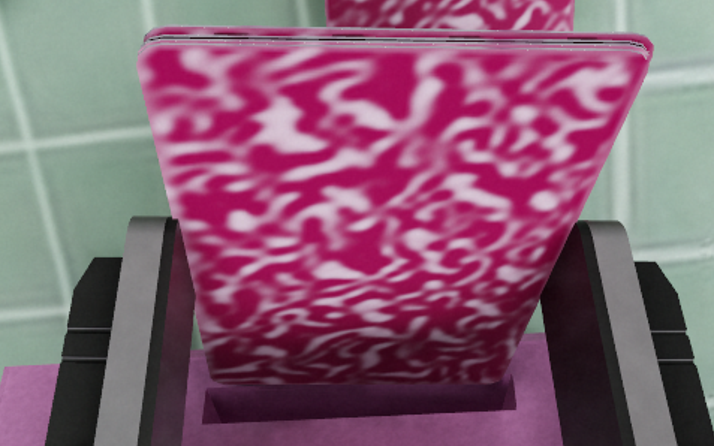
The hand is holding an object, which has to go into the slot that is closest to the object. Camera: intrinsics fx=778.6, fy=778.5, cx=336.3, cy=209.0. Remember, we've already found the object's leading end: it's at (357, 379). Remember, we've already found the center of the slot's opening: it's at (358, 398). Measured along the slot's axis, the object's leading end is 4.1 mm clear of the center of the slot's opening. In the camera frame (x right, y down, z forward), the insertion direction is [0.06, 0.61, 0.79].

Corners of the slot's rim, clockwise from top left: (204, 388), (512, 373), (518, 409), (201, 424)
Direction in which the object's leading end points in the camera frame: [-0.03, 0.60, 0.80]
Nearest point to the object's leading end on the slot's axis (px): (357, 390)
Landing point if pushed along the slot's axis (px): (357, 388)
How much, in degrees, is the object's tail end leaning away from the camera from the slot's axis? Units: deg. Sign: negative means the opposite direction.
-1
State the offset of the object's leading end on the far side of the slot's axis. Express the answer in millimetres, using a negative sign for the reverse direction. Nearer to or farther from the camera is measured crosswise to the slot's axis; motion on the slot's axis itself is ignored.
2.2
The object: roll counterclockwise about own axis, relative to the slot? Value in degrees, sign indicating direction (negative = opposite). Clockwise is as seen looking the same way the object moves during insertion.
-1
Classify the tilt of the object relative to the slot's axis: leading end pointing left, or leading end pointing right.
Left
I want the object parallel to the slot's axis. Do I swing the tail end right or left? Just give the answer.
Left
